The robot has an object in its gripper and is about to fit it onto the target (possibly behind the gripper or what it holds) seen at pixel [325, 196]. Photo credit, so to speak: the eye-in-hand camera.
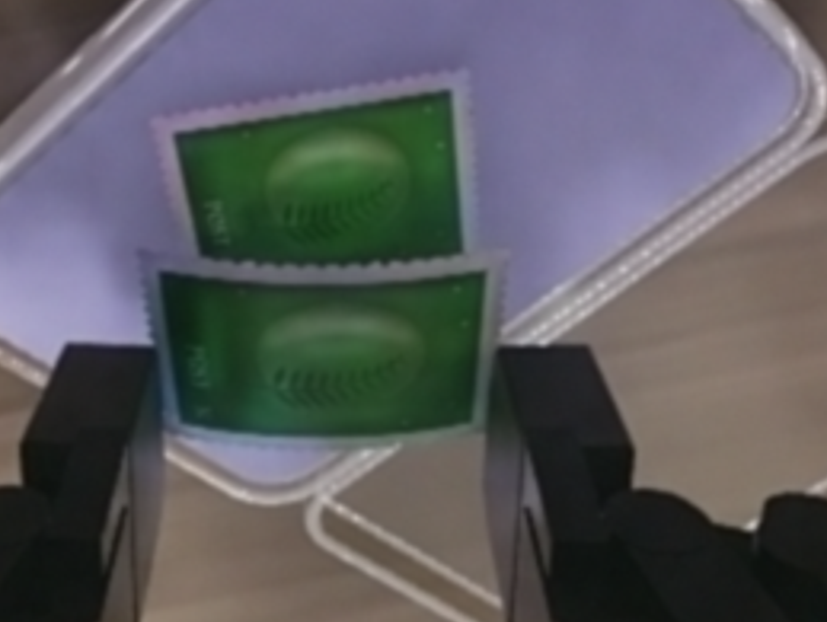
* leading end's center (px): x=324, y=344
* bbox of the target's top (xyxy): [149, 67, 483, 311]
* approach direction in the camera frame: [-0.09, -0.59, 0.80]
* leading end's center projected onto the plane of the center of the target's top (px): x=303, y=197

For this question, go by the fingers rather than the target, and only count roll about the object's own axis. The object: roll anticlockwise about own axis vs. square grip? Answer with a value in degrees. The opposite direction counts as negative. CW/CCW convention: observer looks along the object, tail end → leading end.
+1

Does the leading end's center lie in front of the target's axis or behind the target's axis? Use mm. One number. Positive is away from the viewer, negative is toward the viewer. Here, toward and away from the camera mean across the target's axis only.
-0.3

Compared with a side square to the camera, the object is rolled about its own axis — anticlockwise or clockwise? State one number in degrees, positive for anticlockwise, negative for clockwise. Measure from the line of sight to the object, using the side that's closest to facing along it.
+1

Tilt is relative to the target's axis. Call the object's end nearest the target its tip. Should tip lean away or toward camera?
away

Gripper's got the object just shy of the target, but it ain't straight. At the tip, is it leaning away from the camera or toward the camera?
Toward

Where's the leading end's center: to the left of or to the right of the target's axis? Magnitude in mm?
left, 2.2 mm

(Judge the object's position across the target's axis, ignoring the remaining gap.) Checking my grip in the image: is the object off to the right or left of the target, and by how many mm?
Left, 2.2 mm

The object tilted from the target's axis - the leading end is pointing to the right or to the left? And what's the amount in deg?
right, 7°

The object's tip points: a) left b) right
b

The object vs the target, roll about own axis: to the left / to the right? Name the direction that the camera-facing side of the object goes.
right
